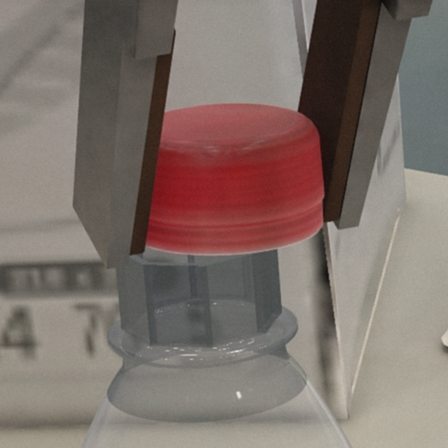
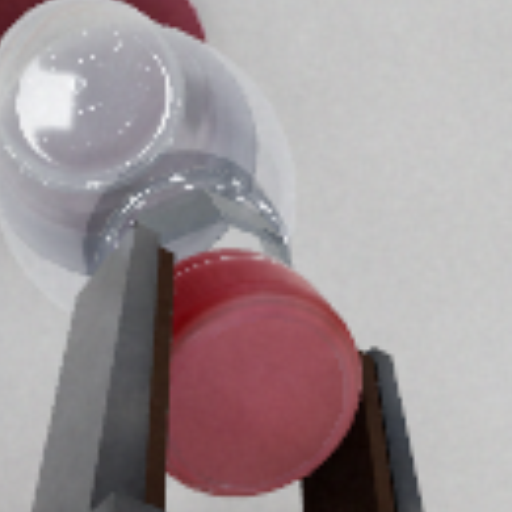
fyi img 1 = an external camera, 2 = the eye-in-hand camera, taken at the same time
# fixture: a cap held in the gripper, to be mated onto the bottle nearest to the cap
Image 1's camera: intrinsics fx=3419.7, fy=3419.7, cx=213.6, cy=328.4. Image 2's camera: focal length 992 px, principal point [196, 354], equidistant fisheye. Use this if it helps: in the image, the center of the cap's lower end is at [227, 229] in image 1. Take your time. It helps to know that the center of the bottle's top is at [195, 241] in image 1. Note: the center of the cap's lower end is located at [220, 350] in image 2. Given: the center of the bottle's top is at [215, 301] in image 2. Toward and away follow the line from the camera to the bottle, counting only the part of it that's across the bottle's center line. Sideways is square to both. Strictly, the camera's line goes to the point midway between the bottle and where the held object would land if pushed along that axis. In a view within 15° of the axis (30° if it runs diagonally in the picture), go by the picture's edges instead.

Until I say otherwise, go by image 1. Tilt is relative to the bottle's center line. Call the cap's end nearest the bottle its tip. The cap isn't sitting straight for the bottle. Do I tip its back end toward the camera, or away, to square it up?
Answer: Toward

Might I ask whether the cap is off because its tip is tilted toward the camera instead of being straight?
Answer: Yes

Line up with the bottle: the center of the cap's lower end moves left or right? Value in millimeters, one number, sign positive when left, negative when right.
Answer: 5.4

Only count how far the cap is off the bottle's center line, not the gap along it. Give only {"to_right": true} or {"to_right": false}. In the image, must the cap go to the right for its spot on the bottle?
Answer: {"to_right": false}

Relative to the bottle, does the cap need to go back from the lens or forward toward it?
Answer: Back from the lens, 3.8 mm.

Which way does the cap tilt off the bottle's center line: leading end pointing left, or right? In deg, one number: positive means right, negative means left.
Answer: -2

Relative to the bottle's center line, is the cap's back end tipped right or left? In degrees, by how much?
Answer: 2 degrees right
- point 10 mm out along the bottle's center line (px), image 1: [190, 183]
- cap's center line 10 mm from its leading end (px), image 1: [224, 170]
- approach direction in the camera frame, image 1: [0.08, 0.94, 0.33]
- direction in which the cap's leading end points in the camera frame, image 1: [0.05, 0.95, 0.30]
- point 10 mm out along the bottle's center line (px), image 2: [231, 327]
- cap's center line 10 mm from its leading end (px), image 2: [240, 378]
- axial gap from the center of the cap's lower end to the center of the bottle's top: 2.9 mm
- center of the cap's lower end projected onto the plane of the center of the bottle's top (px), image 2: [216, 342]
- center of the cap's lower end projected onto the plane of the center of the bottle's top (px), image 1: [228, 245]
